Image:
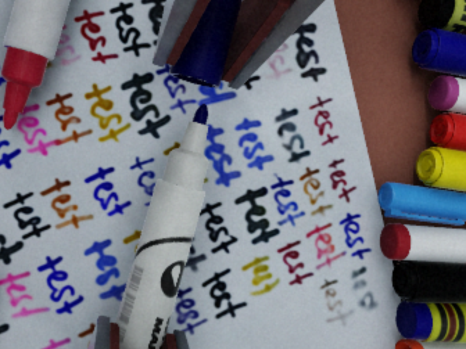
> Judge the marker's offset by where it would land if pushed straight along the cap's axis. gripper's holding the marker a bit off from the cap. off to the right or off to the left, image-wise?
to the right
